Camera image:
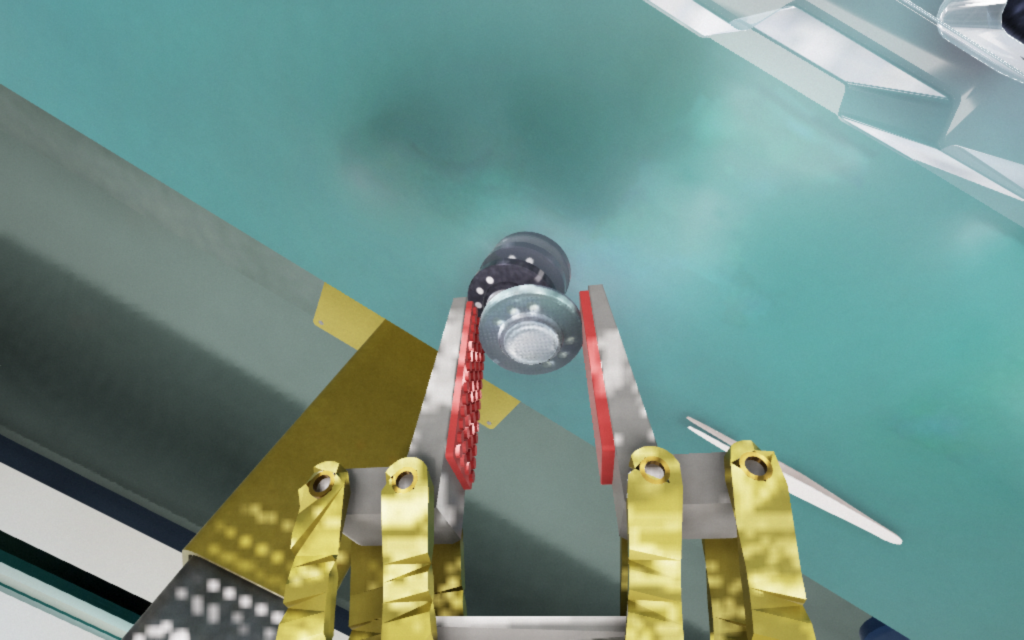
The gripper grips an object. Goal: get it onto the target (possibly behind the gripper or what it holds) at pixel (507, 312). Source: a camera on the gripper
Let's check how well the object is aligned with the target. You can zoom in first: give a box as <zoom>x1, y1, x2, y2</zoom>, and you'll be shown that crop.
<zoom>430, 220, 630, 420</zoom>
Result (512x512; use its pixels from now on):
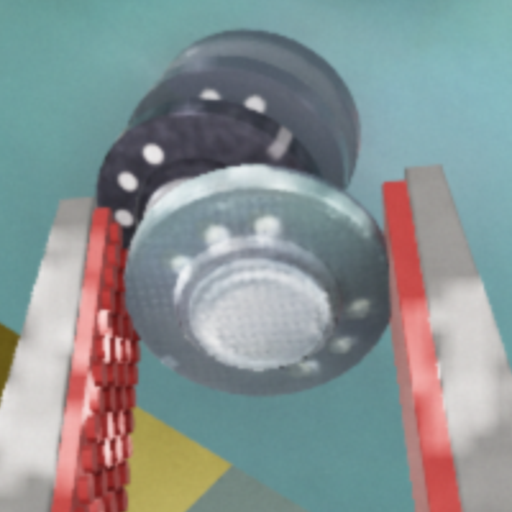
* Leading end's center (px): (258, 276)
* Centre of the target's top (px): (198, 236)
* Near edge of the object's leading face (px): (305, 169)
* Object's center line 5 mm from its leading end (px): (257, 298)
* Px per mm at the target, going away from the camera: 5.3
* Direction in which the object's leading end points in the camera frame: [0.06, -0.59, 0.80]
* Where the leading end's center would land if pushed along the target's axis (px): (274, 234)
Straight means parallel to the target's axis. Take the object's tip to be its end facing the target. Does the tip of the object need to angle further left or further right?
Further right
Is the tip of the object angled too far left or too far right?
Too far left
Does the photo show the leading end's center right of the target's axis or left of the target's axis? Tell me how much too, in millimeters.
Right, 10 mm
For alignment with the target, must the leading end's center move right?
No
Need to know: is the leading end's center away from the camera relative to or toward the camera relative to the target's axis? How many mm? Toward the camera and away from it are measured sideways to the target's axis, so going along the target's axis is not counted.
Toward, 6 mm
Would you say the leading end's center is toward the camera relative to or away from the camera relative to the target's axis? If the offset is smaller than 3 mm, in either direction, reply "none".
Toward
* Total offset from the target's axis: 12 mm
